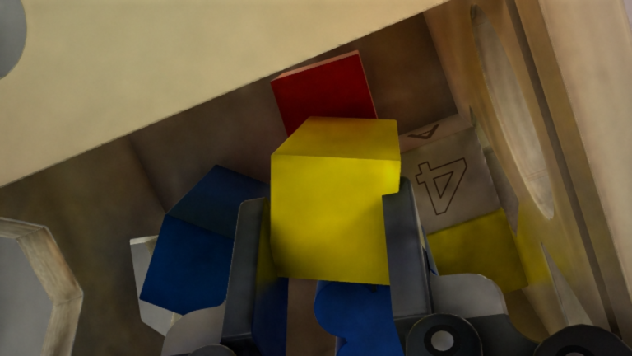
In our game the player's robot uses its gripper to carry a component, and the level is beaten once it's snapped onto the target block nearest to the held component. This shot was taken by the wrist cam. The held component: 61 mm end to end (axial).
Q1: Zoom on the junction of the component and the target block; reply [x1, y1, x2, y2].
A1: [220, 0, 570, 350]
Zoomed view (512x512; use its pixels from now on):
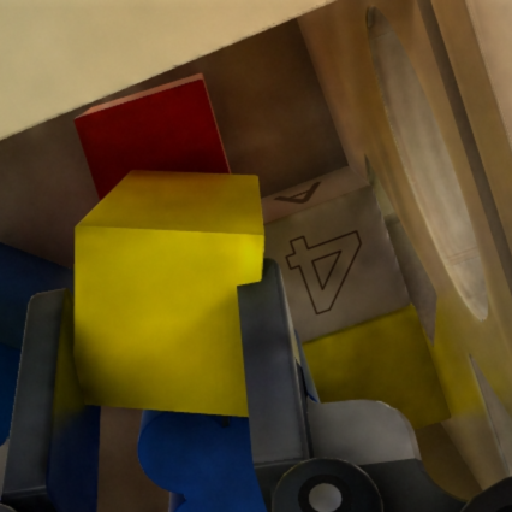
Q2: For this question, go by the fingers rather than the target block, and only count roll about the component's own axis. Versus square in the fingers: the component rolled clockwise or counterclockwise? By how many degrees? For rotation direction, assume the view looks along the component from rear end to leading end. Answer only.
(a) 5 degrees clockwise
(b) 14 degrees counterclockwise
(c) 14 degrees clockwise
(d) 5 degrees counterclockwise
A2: c
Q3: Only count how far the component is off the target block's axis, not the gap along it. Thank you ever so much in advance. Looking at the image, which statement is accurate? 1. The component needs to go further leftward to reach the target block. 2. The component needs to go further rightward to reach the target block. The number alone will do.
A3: 1
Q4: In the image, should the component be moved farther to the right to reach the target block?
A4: No
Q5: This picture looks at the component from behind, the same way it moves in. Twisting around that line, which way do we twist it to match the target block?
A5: Counterclockwise.
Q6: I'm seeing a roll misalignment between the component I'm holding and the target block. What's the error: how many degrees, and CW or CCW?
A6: 19° CW
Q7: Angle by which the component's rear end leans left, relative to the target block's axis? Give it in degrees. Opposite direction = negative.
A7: +3
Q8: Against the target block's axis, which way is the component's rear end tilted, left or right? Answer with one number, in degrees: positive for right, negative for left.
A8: -3
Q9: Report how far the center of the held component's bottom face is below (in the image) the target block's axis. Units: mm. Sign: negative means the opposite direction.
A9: +2.8
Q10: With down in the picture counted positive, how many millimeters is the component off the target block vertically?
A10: 2.8 mm
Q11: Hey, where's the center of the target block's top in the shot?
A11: [175, 226]
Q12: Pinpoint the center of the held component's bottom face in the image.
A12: [190, 239]
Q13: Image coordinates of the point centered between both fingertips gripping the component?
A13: [163, 314]
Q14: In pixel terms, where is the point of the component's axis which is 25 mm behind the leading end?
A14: [182, 270]
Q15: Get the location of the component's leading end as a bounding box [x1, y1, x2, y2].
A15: [127, 169, 258, 308]
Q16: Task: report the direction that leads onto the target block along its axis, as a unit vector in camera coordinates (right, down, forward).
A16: [0.07, -0.26, 0.96]
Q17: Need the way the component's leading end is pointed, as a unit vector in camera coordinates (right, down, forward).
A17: [0.13, -0.26, 0.96]
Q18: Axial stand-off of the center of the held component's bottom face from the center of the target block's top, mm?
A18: Unclear when looking along the axis: about 0 to 3 mm. A side view would settle it.
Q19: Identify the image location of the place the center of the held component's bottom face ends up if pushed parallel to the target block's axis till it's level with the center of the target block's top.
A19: [191, 238]
